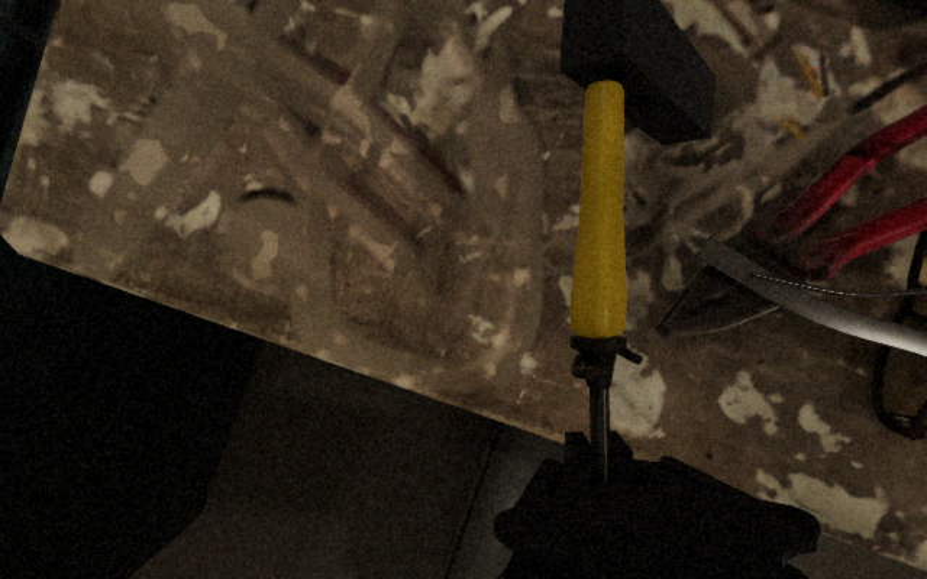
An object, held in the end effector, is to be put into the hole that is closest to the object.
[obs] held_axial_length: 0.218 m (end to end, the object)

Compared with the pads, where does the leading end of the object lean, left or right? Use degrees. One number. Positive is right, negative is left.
+2
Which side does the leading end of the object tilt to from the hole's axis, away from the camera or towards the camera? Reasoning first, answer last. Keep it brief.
If it were straight, the object would be seen about 67° from end-on
It's seen about 70° from end-on
Its back end leans 70 - 67 = 3° away from the camera, so its leading end points towards the camera
Answer: Towards
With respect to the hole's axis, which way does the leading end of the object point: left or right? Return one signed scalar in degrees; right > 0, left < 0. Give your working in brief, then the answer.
Leading end at (605,86)
50 mm back along its center line: (602,220)
If it were straight, that would be at (595,219)
The difference has a component of 7.1 px right
At about 2.72 px/mm, that's 7.1 / 2.72 = 2.6 mm
Its back end leans asin(2.6 / 50) = 3° that way, so its leading end points left
Answer: -3
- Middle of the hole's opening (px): (606,75)
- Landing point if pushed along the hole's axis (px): (605,75)
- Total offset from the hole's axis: 0.1 mm
